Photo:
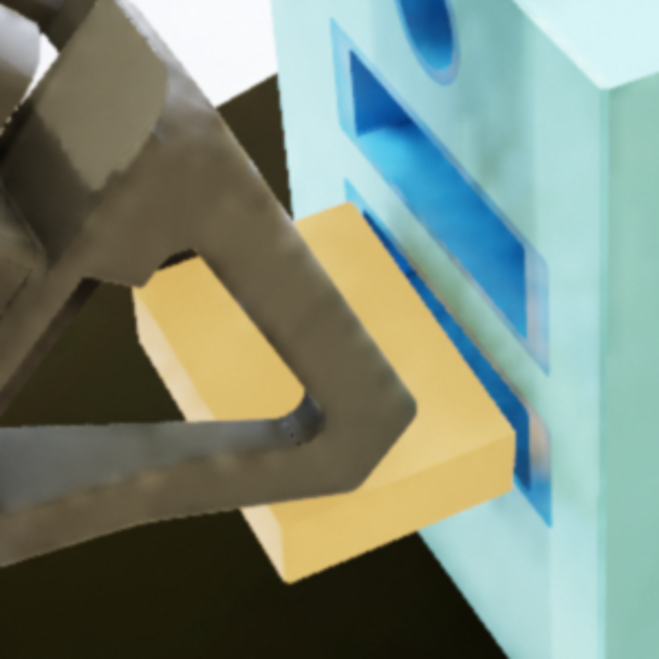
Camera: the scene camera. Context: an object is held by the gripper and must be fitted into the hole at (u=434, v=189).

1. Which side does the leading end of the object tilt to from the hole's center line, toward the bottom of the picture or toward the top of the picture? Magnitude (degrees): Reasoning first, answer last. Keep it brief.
Leading end at (431, 341)
20 mm back along its center line: (300, 392)
If it were straight, that would be at (299, 390)
The difference has a component of 2.4 px toward the bottom of the picture
At about 7.42 px/mm, that's 2.4 / 7.42 = 0.3 mm
Its back end leans asin(0.3 / 20) = 1° that way, so its leading end points toward the top of the picture
Final answer: Up, 1°
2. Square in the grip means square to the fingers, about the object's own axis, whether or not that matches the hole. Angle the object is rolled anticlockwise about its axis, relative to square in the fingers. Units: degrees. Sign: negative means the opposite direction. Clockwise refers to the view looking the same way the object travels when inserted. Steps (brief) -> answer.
Across its leading end, its midline runs from (352, 229) to (516, 462)
Square in the fingers, that would run from (353, 248) to (516, 443)
So it's rolled about 9° clockwise
Final answer: -9
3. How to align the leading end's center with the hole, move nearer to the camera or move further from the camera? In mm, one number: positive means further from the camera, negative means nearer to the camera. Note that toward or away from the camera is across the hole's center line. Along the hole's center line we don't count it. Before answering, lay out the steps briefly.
Leading end at (431, 341), hole at (434, 189)
Gap along the axis ≈ 3.9 mm
Pushed straight in, it lands at (456, 331)
Its miss has a component of 27.7 px further from the camera
Scale that way ≈ 2.44 px/mm
Offset = 27.7 / 2.44 = 11.4 mm
Final answer: -11.4
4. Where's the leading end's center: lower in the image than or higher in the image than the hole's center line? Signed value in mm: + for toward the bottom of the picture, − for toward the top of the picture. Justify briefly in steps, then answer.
Leading end at (431, 341), hole at (434, 189)
Gap along the axis ≈ 3.9 mm
Pushed straight in, it lands at (456, 331)
Its miss has a component of 141.6 px toward the bottom of the picture
Scale that way ≈ 7.43 px/mm
Offset = 141.6 / 7.43 = 19.1 mm
Final answer: 19.1
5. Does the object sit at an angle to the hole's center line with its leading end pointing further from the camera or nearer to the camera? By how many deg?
0°
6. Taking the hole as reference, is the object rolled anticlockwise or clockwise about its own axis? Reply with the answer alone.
Clockwise
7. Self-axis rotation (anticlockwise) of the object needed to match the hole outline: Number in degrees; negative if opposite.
8
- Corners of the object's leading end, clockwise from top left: (351, 197), (518, 432), (514, 492), (353, 259)
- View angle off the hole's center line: 70°
